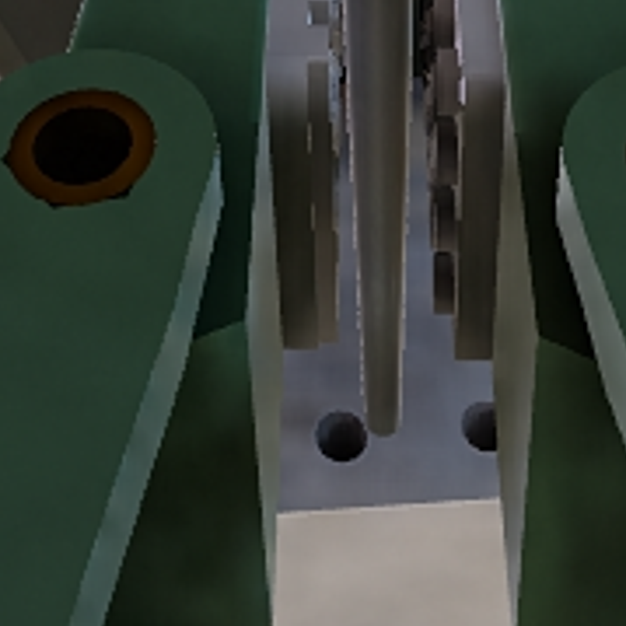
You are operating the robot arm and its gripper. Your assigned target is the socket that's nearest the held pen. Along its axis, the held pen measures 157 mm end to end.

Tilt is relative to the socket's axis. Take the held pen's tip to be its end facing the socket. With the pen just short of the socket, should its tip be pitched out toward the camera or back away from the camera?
Back away from the camera

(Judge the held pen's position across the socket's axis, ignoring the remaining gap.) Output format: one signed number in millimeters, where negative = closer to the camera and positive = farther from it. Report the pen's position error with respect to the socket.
-2

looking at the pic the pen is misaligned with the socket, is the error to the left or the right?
to the right

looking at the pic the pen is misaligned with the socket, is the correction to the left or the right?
to the left

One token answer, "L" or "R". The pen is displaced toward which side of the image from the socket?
R
